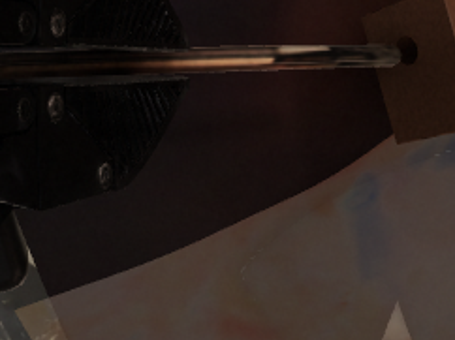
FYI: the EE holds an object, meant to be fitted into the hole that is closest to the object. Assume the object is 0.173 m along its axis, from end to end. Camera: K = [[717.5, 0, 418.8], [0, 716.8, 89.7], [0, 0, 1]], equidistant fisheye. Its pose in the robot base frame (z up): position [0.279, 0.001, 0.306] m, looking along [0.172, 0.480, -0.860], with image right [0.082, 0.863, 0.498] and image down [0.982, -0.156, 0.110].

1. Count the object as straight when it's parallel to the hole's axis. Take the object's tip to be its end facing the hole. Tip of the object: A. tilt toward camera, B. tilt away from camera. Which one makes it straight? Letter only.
B
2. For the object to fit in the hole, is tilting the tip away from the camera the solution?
Yes
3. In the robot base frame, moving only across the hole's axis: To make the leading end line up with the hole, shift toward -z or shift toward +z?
-z
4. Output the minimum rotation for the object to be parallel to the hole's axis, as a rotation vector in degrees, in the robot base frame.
[-9, 2, 7]
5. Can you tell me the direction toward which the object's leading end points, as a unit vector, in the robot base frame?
[0.13, 0.98, -0.18]
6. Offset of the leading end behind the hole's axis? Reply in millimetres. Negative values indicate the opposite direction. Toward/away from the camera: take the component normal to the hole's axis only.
-2.5
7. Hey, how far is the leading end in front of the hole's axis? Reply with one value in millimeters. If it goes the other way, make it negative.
+2.5
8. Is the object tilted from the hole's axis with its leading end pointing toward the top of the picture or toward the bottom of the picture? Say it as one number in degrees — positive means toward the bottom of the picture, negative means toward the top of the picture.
+9
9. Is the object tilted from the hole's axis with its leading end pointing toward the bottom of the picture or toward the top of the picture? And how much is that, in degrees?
9 deg down
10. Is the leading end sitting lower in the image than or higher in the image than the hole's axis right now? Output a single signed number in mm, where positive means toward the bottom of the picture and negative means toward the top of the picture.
+0.9
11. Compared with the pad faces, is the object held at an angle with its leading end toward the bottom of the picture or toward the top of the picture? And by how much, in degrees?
3 deg up
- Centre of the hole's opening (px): (406, 50)
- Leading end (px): (396, 55)
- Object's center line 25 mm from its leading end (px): (339, 56)
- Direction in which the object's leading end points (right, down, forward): [0.76, -0.05, 0.65]
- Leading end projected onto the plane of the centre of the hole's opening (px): (411, 51)
